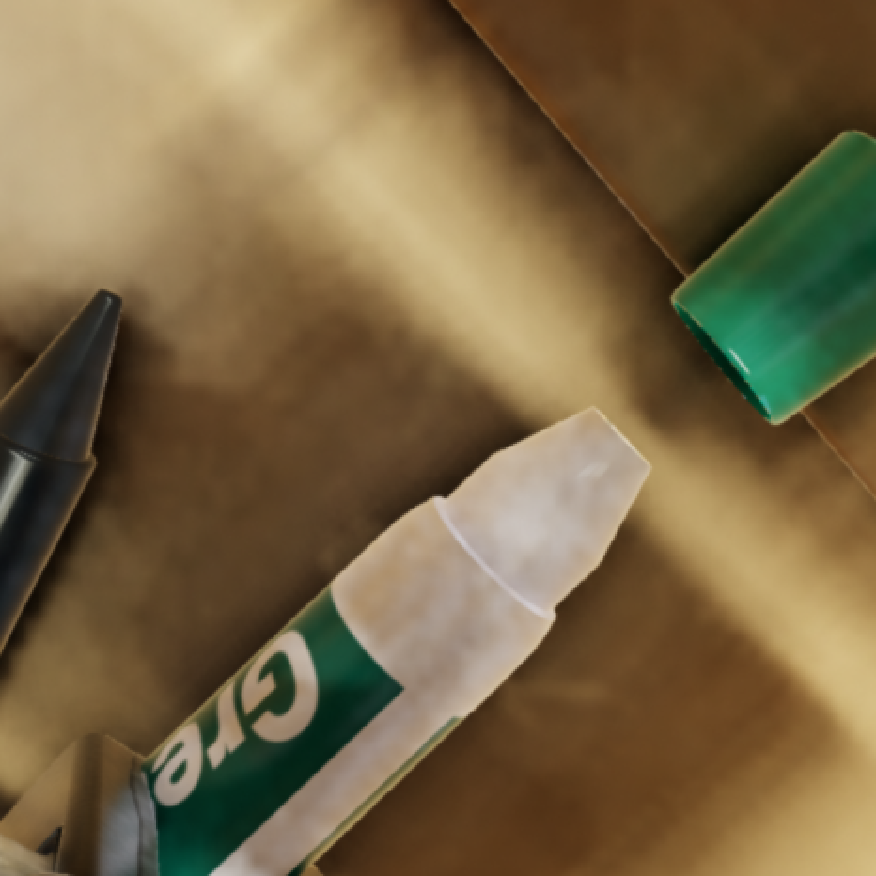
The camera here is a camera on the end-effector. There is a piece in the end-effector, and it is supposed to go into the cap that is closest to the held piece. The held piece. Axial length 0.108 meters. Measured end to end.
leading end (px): (622, 436)
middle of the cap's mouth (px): (722, 362)
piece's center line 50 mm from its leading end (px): (239, 802)
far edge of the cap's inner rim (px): (718, 365)
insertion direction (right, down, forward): [0.77, -0.64, 0.01]
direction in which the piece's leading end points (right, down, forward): [0.72, -0.69, 0.00]
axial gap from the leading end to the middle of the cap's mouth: 12.0 mm
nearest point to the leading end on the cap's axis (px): (626, 441)
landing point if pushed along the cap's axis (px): (719, 356)

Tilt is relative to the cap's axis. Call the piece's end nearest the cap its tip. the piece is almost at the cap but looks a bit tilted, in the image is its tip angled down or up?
its tip is angled up.

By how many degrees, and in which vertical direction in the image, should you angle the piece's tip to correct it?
4.1° down

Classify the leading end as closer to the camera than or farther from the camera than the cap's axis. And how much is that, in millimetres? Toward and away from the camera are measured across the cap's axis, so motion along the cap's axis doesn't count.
Hard to tell from this view: probably between 10.0 mm closer and 0.0 mm. I'd look again from closer, or from another side.
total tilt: 4.1°
